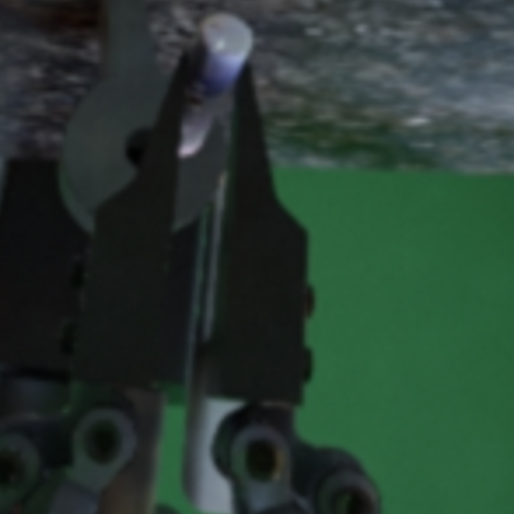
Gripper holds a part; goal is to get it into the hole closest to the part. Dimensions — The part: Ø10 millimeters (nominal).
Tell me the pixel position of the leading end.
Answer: (179,136)
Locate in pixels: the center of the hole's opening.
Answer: (146,148)
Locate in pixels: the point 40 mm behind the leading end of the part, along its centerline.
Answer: (219,48)
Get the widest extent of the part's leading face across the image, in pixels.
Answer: 43 px
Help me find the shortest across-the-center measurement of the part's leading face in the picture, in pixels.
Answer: 38 px
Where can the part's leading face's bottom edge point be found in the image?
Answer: (180,156)
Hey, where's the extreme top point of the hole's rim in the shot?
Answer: (147,127)
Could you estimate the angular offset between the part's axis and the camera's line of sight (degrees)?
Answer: 26 degrees
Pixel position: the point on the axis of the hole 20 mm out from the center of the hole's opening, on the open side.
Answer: (156,132)
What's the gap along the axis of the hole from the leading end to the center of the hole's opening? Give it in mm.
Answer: Hard to tell from nearly end-on: probably 33 to 55 mm. A look from the side would help.
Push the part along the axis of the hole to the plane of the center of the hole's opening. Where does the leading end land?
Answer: (153,169)
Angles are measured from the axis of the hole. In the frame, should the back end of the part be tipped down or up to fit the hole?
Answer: down
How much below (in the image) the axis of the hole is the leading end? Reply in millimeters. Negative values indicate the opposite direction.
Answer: 5.8
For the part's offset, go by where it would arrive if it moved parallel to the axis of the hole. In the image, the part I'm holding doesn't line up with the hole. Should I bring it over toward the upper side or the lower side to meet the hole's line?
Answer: upper
